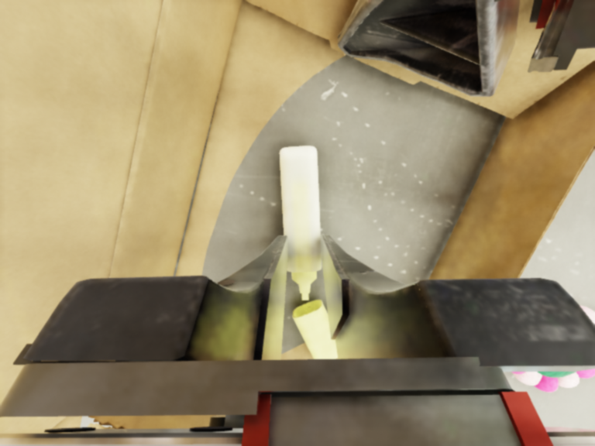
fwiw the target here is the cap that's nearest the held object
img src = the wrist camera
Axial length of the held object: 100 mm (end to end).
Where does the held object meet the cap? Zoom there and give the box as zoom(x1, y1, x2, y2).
zoom(230, 250, 350, 370)
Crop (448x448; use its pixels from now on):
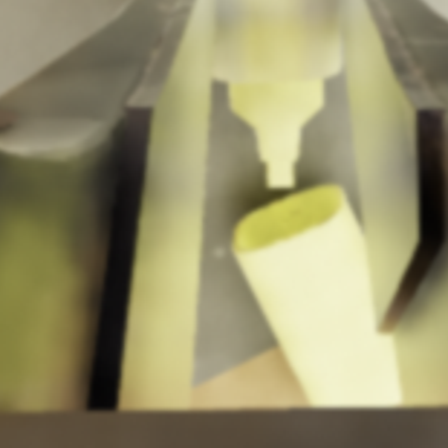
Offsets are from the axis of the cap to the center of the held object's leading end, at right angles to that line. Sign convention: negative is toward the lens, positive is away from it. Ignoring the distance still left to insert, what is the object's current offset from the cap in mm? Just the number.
-10.8
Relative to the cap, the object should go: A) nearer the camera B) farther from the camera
B
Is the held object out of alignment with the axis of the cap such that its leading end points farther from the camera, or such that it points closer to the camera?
farther
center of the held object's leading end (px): (280, 185)
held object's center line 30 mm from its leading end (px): (273, 28)
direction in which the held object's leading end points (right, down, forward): [0.05, 0.98, 0.17]
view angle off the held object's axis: 62 deg
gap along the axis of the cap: 11.7 mm
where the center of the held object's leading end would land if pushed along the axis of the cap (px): (306, 239)
